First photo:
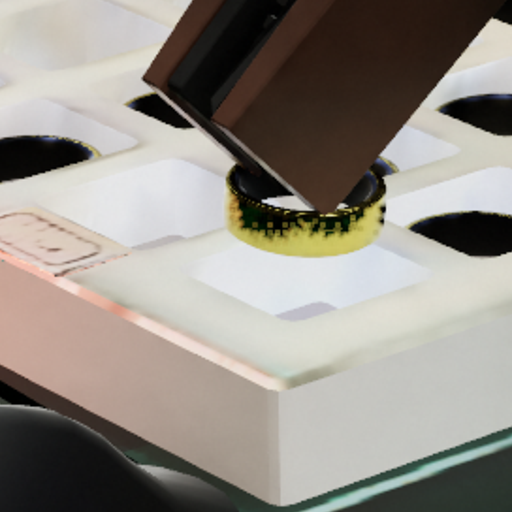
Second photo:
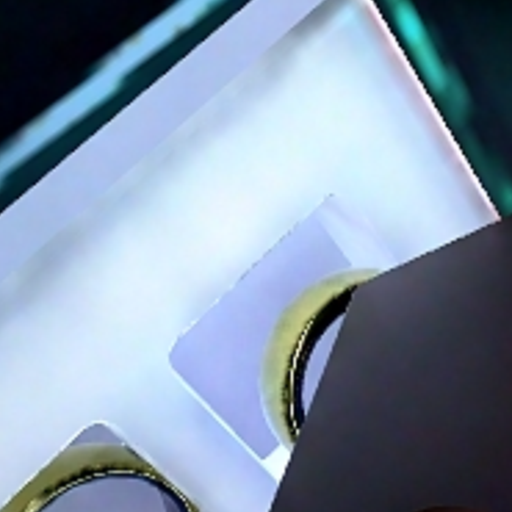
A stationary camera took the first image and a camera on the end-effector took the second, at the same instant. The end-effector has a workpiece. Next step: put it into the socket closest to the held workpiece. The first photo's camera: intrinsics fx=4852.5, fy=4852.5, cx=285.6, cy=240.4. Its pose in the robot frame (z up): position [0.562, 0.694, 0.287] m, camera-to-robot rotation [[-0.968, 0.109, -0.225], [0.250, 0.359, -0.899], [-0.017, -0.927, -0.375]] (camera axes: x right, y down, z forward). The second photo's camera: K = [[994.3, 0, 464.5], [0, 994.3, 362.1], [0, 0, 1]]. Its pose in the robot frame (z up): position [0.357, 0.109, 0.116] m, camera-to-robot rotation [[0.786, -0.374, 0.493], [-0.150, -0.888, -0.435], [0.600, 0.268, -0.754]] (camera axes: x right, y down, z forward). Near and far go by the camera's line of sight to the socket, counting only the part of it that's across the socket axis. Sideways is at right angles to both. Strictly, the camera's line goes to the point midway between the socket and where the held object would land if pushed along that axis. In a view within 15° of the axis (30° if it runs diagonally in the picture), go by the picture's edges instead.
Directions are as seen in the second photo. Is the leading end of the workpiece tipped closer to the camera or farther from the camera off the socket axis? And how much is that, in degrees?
farther, 5°
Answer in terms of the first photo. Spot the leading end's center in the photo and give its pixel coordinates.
(303, 225)
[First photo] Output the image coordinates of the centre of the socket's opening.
(306, 271)
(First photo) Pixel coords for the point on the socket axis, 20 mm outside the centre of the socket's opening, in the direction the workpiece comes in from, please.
(304, 142)
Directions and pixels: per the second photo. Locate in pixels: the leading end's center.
(356, 369)
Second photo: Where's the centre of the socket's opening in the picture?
(322, 352)
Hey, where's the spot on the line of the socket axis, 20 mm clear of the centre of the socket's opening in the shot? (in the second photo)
(419, 403)
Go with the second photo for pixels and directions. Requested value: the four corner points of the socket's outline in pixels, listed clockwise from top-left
(160, 357), (340, 185), (454, 347), (305, 506)
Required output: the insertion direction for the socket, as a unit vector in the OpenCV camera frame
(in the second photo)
[-0.60, -0.27, 0.75]
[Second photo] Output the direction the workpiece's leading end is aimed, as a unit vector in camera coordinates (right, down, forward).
[-0.55, -0.23, 0.81]
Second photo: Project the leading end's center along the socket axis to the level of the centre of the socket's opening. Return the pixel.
(324, 352)
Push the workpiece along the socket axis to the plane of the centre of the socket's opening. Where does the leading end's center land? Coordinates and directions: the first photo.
(304, 271)
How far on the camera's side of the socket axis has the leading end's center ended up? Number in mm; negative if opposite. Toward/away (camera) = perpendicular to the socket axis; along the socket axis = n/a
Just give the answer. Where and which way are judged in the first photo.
-0.1
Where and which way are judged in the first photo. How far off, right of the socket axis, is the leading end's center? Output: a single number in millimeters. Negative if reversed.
-0.3
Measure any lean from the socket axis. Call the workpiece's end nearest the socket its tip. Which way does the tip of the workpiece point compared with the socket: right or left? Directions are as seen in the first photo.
Left
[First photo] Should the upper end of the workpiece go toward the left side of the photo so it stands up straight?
Yes
